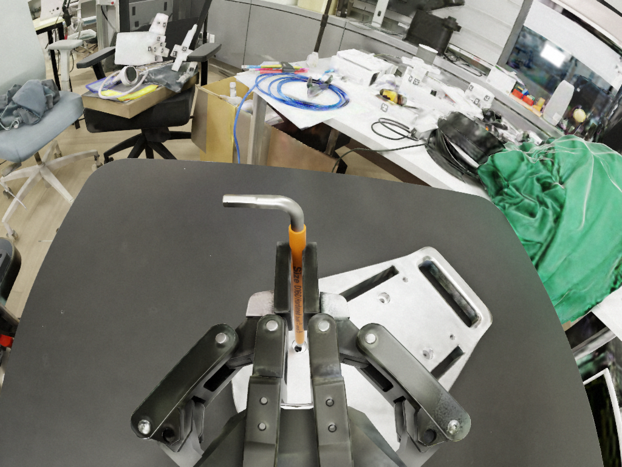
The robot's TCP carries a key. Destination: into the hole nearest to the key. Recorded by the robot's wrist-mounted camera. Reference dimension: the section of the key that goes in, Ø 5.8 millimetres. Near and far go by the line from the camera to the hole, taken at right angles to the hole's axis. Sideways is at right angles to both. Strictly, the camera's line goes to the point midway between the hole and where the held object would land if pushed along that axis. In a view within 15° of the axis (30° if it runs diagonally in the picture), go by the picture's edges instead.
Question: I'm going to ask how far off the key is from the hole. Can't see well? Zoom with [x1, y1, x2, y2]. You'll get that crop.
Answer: [250, 300, 350, 400]
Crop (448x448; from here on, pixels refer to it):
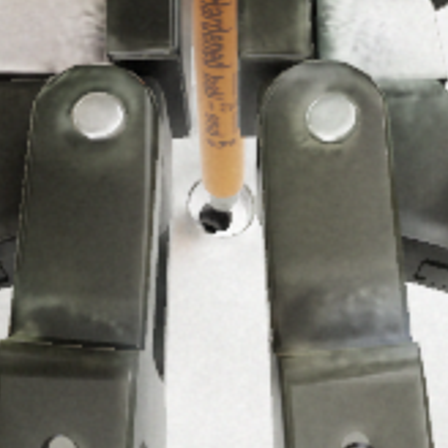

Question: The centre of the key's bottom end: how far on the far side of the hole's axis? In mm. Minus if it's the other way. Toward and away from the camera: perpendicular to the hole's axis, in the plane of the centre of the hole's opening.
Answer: 0.4

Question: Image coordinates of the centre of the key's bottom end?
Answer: (223, 200)

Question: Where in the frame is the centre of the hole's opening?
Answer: (221, 205)

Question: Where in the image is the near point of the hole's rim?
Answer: (208, 231)

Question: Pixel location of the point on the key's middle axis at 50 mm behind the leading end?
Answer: (219, 85)

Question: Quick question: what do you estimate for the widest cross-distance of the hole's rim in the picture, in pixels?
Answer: 64 px

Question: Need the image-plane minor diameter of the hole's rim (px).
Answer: 58 px

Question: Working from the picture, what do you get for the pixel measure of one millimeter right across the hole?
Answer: 5.4

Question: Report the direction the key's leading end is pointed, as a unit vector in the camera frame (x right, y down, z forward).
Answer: [-0.02, 0.67, 0.74]

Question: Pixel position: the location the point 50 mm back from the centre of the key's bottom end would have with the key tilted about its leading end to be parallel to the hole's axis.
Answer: (278, 90)

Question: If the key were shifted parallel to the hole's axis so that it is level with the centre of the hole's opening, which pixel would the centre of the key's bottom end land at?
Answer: (222, 203)

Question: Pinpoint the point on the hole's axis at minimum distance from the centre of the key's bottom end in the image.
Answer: (222, 202)

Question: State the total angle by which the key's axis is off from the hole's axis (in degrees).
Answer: 10.3°
